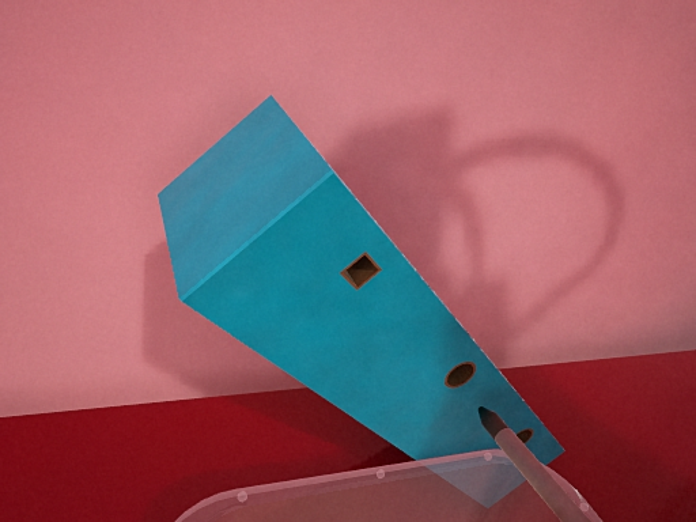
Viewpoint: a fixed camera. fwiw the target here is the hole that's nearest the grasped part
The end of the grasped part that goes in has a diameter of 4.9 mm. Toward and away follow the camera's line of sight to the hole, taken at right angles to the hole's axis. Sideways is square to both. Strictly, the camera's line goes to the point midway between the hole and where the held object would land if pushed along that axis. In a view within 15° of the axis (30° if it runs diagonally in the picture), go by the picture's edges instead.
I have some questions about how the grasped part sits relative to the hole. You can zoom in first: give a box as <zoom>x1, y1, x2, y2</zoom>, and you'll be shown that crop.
<zoom>390, 350, 560, 520</zoom>
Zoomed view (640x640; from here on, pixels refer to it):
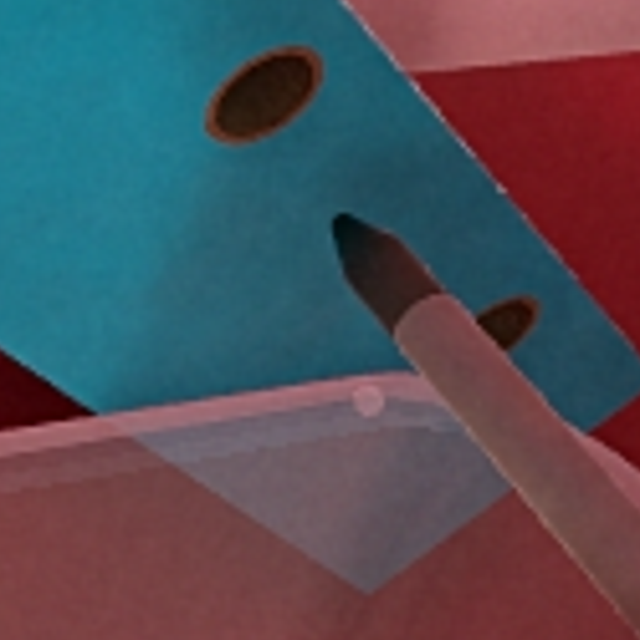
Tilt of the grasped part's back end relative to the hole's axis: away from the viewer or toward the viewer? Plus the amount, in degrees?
toward, 2 deg
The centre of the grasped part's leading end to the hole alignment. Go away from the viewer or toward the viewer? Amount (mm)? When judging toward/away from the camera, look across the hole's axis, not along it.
toward, 8.3 mm
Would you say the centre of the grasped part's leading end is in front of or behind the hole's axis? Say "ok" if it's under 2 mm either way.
behind
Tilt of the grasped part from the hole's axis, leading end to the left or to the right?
left
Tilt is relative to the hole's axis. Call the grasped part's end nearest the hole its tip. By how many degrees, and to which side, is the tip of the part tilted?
4° to the left
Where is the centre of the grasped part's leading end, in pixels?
(338,219)
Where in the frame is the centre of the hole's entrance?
(264,96)
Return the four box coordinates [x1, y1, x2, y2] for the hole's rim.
[215, 54, 313, 136]
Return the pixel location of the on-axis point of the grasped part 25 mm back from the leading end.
(595,522)
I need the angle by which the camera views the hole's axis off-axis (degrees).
58 deg
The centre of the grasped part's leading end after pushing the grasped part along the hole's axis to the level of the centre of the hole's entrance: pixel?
(292,157)
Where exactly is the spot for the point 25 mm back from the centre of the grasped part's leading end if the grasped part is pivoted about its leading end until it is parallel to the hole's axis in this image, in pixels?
(576,543)
